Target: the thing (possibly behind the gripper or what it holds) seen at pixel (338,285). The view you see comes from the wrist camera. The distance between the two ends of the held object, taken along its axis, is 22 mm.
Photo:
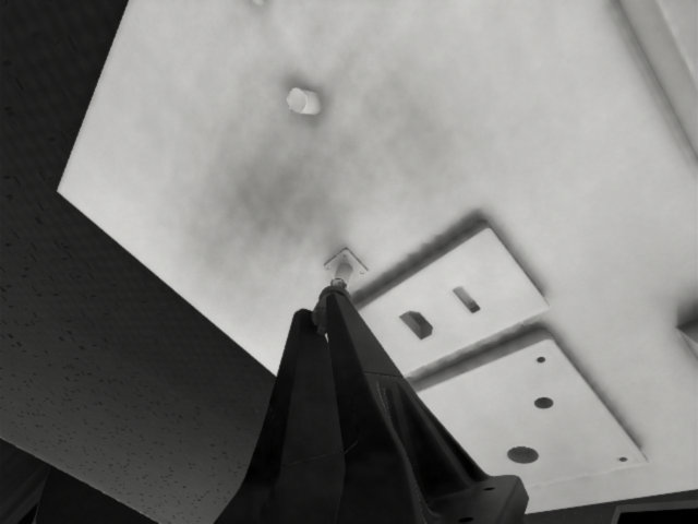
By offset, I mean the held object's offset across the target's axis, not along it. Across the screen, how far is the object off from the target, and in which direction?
1.3 mm to the right

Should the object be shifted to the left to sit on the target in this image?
Yes

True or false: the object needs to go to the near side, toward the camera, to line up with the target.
True

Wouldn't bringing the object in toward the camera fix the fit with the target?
Yes

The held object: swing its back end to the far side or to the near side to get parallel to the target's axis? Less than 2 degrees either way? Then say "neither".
neither

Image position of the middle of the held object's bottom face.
[336, 299]

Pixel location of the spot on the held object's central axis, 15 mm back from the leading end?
[327, 319]

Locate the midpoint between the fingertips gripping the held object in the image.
[320, 306]

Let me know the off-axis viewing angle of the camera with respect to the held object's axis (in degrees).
37

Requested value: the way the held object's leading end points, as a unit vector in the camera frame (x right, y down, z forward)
[0.20, -0.44, 0.88]

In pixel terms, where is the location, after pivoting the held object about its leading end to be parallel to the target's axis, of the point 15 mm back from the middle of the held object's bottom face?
[327, 320]

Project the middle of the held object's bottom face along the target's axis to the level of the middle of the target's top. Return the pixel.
[340, 289]

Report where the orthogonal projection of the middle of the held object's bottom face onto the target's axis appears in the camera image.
[334, 295]
